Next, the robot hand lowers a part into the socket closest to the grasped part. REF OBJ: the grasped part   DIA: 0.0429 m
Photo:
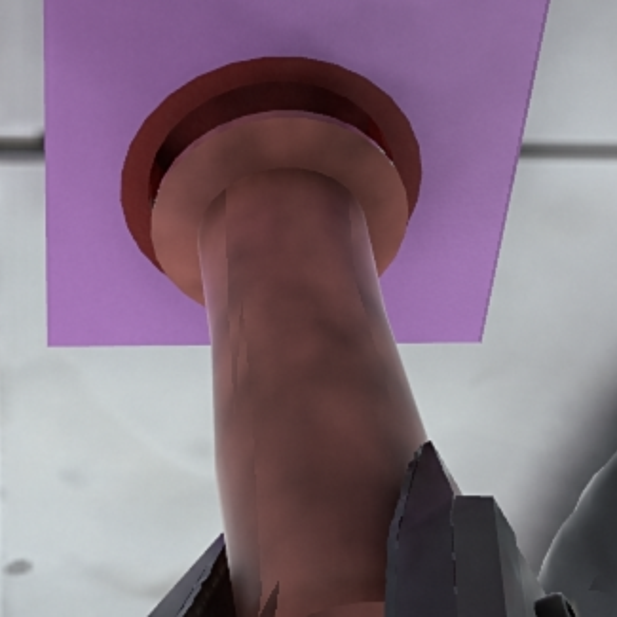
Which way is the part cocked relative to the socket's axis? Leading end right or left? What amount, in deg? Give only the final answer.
Right, 0.8°
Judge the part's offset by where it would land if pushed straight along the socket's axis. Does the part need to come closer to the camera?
No.
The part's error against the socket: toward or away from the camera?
Toward
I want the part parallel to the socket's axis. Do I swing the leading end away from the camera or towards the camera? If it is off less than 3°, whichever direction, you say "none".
none
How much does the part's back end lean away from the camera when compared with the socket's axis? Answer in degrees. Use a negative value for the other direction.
1.2
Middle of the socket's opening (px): (271,187)
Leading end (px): (277,213)
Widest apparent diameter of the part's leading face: 251 px
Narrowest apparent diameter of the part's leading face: 197 px
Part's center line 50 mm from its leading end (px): (317,438)
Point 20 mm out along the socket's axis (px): (285,257)
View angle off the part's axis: 38.7°
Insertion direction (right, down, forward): [-0.06, -0.51, 0.86]
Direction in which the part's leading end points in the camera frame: [-0.05, -0.53, 0.85]
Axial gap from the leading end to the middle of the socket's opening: 12.3 mm
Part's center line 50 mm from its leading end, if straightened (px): (321,431)
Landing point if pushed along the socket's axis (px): (269,171)
